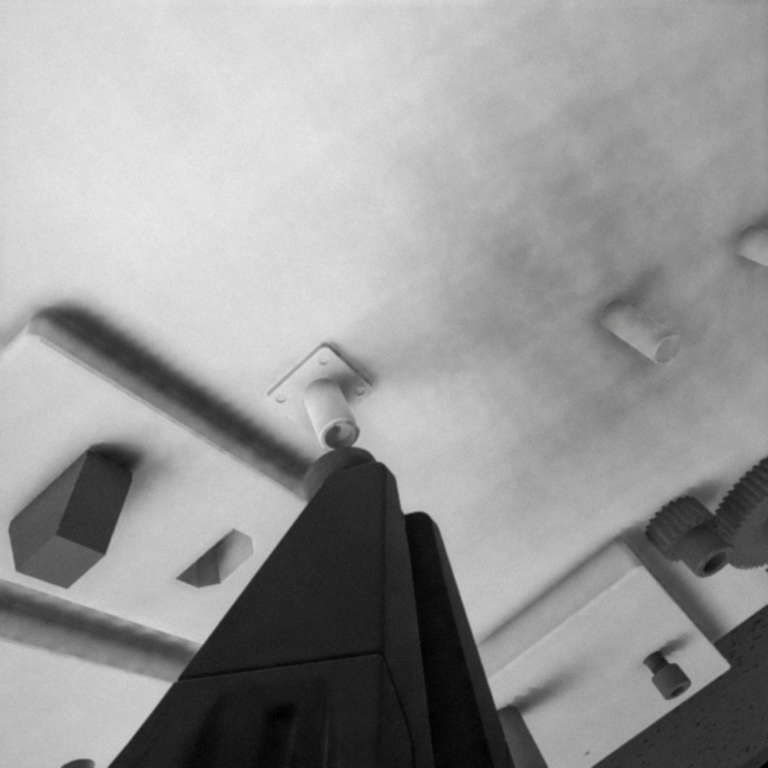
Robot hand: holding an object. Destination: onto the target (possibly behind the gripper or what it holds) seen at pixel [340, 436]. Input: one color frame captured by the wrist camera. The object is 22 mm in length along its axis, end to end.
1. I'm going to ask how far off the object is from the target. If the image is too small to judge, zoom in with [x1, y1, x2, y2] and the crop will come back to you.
[270, 410, 400, 540]
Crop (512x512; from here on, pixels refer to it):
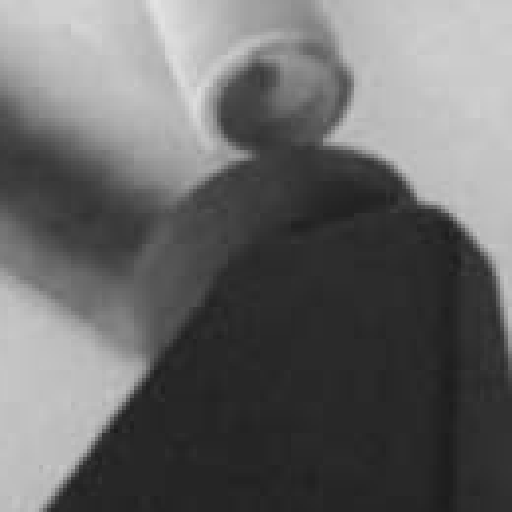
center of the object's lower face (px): (275, 264)
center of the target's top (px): (276, 103)
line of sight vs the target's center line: 41.0 degrees
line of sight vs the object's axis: 44.7 degrees
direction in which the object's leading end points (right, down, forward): [-0.38, -0.50, 0.78]
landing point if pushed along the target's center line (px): (232, 156)

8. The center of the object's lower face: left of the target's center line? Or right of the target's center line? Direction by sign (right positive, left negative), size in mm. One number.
-3

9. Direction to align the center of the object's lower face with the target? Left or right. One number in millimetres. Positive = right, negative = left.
3

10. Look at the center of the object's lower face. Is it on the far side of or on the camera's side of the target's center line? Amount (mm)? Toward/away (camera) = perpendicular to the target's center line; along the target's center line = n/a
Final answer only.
far side, 2 mm

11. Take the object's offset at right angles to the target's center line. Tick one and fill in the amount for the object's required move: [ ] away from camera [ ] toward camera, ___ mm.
Toward camera, 2 mm

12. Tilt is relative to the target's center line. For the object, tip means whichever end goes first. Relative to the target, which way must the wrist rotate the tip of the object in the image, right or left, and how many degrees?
Right, 3.3 degrees

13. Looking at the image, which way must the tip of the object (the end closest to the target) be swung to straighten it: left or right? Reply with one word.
right
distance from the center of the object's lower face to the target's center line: 4 mm
